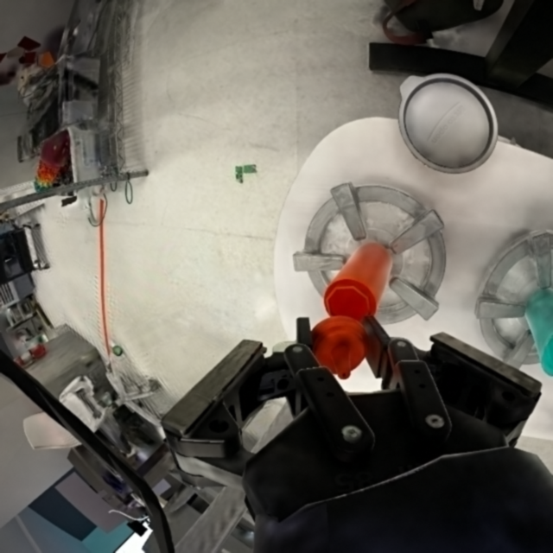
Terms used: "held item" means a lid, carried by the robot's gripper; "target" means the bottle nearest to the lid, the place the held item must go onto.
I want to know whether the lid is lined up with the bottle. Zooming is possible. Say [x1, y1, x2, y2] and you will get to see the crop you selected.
[260, 270, 390, 400]
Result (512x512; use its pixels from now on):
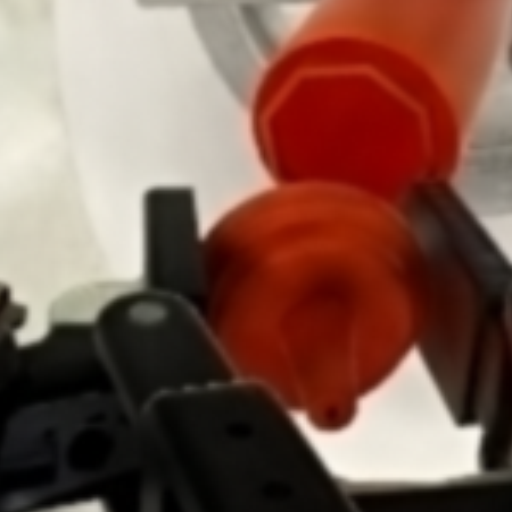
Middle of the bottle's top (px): (347, 147)
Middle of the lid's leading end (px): (306, 289)
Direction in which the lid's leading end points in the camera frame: [0.05, -0.26, 0.96]
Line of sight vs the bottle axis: 32°
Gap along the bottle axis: 22 mm
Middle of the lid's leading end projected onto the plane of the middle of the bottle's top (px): (345, 211)
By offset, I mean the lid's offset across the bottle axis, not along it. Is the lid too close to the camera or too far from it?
Too far
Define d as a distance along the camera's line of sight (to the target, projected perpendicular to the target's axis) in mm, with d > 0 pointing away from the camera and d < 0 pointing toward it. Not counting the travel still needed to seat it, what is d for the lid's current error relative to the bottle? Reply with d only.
11
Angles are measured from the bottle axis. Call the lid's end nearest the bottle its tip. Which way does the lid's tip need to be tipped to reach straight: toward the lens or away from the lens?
Toward the lens, by 17°.
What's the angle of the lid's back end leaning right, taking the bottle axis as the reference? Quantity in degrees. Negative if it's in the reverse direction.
+20
